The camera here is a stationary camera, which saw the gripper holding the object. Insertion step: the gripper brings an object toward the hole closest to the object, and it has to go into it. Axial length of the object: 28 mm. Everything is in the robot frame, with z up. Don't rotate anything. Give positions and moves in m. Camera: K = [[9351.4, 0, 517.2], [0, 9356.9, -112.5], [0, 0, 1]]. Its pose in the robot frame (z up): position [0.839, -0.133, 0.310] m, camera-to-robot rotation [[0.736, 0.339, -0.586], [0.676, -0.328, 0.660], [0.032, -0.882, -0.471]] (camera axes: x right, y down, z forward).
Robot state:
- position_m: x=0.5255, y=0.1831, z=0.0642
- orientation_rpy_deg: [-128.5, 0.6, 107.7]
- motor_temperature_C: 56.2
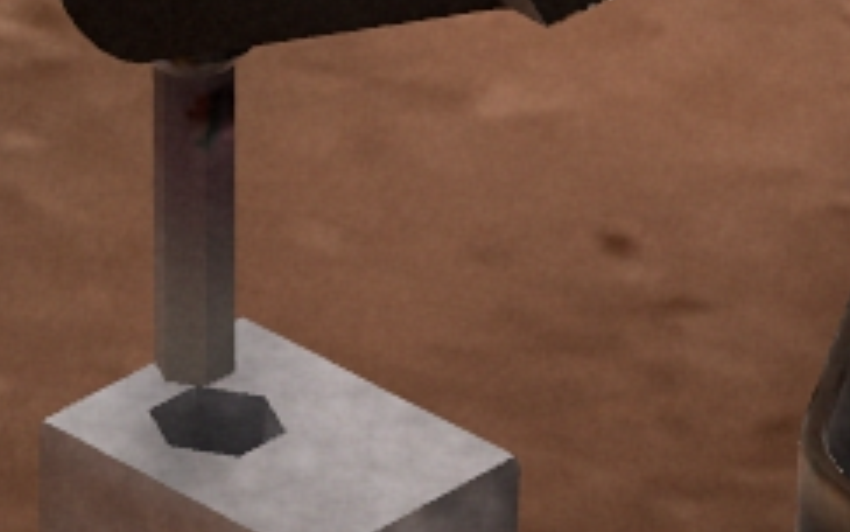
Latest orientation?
[-128.5, 0.6, 107.7]
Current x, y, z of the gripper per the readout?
x=0.5255, y=0.1831, z=0.0642
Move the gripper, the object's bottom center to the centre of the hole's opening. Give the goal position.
x=0.5275, y=0.1828, z=0.0617
